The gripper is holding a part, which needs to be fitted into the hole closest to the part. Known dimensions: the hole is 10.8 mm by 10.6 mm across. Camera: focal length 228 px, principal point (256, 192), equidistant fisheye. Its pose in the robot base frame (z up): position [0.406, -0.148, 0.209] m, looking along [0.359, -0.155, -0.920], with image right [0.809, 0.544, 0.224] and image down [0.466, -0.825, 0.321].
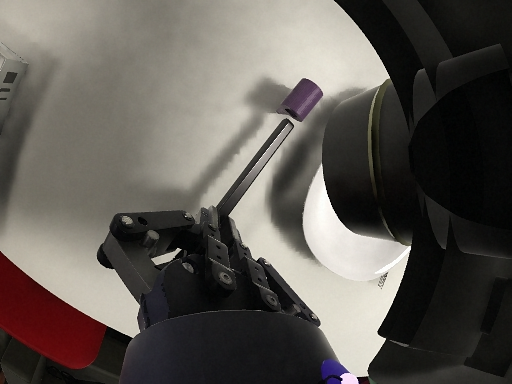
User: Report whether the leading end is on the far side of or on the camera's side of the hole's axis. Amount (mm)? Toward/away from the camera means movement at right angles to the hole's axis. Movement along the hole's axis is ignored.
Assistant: Hard to tell from this view: probably between 2 mm to the camera's side and 13 mm to the far side. I'd look again from closer, or from another side.

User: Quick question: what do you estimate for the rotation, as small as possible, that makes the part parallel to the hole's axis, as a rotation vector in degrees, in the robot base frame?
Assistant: [4, 0, 0]

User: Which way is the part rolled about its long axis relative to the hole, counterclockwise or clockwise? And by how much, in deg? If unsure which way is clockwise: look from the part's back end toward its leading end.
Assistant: Unclear from this view: somewhere between 29° clockwise and 12° counterclockwise. A closer look or another angle would help.

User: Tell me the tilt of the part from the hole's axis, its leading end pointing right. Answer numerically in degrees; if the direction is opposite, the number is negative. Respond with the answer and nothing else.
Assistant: -1

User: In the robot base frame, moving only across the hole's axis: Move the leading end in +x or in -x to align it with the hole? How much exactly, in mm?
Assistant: -x, 6 mm

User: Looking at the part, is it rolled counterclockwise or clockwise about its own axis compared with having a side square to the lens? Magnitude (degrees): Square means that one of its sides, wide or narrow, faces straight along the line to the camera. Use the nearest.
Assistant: Unclear from this view: probably between 47° clockwise and 7° clockwise. I'd look again from closer, or from another side.

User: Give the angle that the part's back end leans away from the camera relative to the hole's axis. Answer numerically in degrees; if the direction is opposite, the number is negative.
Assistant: -3

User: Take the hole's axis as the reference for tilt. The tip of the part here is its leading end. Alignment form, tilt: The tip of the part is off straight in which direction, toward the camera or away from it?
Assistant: The tip is off straight by 3° away from the camera.

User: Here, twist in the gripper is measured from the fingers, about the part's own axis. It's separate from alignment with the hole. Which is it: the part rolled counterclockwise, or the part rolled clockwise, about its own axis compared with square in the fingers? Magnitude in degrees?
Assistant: Unclear from this view: somewhere between 34° clockwise and 7° counterclockwise. A closer look or another angle would help.
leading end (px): (290, 121)
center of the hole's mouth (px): (291, 113)
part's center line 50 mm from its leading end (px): (253, 168)
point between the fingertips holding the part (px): (215, 221)
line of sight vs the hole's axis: 76°
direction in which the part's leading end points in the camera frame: [0.61, -0.79, -0.06]
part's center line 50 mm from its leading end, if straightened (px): (252, 167)
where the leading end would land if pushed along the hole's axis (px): (293, 117)
